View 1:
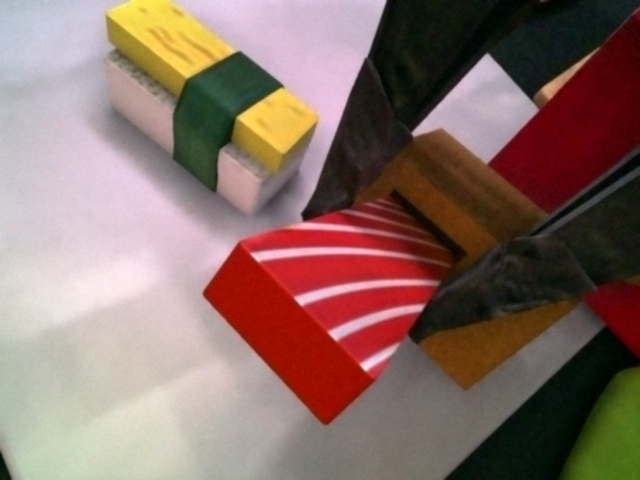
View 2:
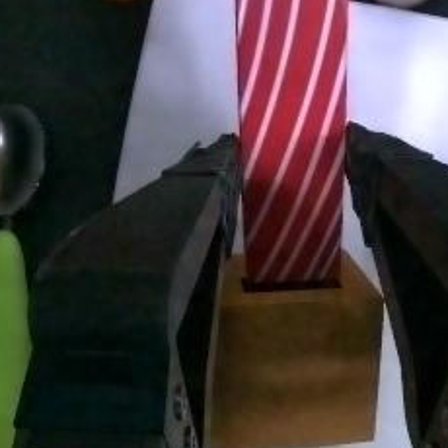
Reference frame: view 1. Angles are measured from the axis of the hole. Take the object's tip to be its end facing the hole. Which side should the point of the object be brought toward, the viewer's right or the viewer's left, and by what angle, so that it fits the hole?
The viewer's right, 9°
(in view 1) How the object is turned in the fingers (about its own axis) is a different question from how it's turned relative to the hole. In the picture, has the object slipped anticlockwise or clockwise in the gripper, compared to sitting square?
anticlockwise
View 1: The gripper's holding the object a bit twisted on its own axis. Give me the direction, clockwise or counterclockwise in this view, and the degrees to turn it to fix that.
Clockwise, 4°
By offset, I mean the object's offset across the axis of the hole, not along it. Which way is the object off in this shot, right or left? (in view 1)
It's off to the left.
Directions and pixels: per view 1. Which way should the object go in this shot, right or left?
It should go right.
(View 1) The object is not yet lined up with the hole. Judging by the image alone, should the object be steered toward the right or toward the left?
Toward the right
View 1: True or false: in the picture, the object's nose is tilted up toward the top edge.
False
